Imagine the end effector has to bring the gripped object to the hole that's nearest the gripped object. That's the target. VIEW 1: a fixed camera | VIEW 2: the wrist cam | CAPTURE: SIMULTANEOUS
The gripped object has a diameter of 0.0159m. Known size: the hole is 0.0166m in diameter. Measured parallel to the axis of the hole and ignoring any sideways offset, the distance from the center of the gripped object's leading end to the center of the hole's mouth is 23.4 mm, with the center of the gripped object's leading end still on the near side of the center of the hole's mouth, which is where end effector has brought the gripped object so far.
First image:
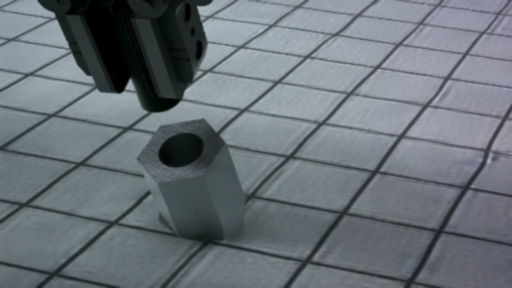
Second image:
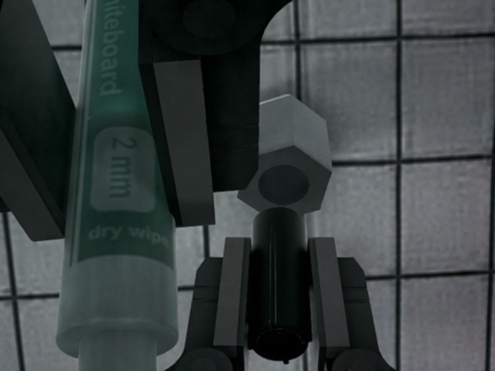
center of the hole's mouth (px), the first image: [181, 150]
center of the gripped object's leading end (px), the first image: [161, 96]
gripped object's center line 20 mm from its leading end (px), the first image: [146, 53]
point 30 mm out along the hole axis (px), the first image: [158, 90]
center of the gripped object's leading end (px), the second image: [278, 227]
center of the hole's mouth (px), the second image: [283, 185]
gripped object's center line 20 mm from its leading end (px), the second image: [279, 277]
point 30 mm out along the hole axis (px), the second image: [285, 251]
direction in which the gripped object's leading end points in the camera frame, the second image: [0.04, -0.60, 0.80]
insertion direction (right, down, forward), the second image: [0.03, -0.62, 0.78]
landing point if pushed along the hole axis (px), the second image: [278, 177]
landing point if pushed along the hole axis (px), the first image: [179, 142]
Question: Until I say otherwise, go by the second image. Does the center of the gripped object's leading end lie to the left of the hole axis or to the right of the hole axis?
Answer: left
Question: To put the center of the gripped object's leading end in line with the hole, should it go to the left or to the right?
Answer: right
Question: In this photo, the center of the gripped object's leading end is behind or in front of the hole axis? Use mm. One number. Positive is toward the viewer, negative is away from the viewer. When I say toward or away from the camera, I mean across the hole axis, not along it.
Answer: 3.2
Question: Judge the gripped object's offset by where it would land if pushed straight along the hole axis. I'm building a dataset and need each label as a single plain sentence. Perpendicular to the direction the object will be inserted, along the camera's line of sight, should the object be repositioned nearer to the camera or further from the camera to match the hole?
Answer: It should be repositioned further from the camera.
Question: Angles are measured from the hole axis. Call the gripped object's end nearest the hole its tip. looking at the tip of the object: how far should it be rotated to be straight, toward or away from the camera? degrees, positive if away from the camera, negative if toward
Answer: -2°
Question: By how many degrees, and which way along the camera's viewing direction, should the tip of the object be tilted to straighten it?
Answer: 2° toward the camera
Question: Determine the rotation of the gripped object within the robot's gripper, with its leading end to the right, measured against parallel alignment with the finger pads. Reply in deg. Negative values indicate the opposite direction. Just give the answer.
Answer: 1
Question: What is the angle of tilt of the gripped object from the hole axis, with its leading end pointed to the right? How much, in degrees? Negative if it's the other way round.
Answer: 0
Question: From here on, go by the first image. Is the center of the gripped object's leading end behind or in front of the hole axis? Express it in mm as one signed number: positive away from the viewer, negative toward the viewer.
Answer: 3.6
